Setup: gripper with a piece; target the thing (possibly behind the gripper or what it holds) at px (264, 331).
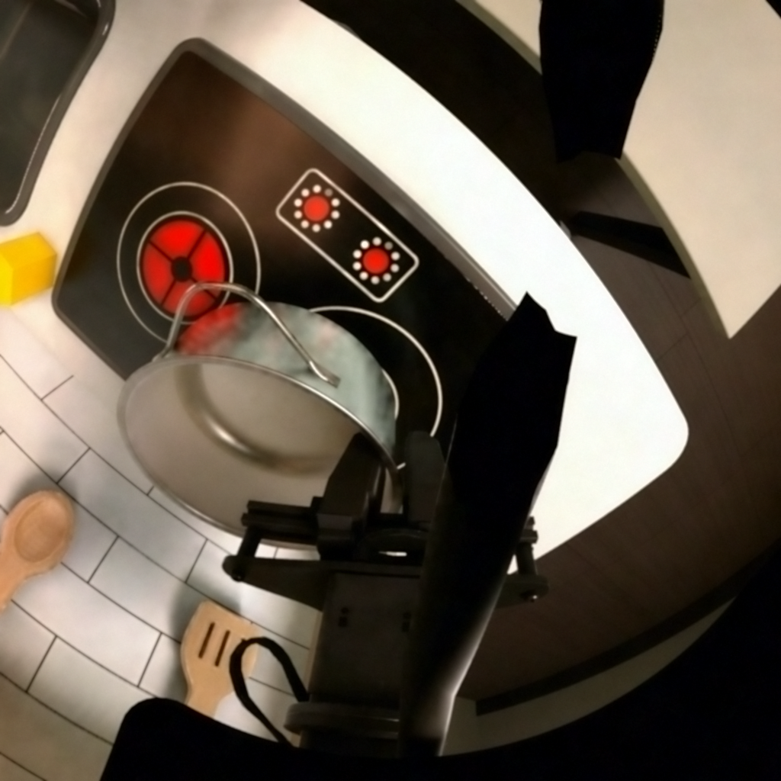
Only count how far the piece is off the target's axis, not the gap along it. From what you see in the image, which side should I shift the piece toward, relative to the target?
The left
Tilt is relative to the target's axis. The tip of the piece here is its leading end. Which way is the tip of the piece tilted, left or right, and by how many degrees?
Right, 2 degrees
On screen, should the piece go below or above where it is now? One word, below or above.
above
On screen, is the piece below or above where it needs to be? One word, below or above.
below
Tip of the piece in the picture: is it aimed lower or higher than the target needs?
higher
